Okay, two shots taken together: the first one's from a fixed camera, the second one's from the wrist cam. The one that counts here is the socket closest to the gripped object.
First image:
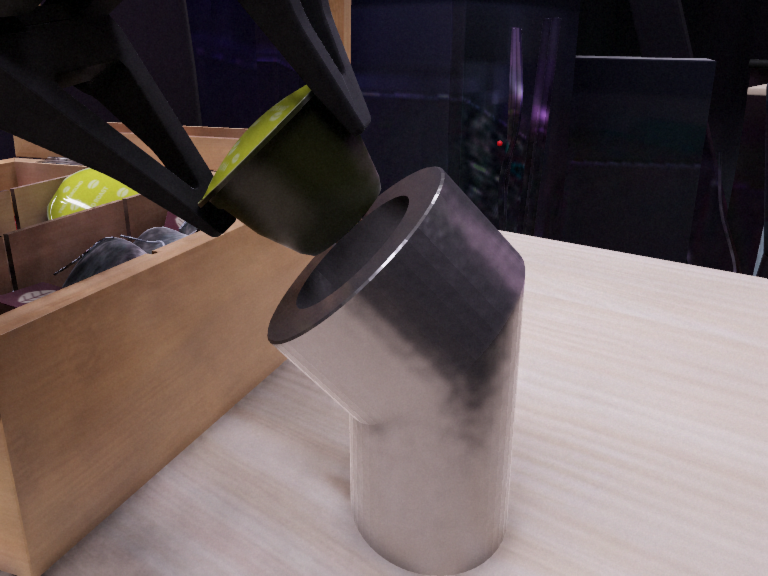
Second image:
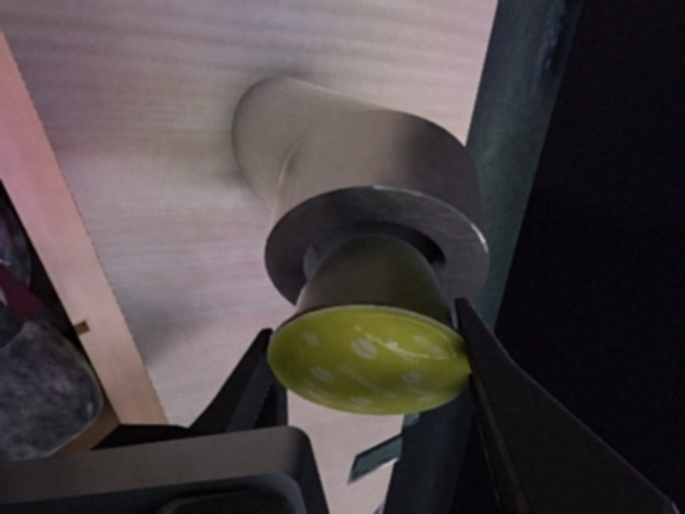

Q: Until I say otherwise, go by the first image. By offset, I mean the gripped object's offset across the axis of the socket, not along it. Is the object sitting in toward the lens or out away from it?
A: out

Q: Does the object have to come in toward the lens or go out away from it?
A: in

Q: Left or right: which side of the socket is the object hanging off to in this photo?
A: right

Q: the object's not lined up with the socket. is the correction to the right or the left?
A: to the left

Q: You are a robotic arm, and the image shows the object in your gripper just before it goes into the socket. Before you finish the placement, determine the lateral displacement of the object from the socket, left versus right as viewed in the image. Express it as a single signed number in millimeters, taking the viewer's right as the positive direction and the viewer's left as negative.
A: +5.2 mm
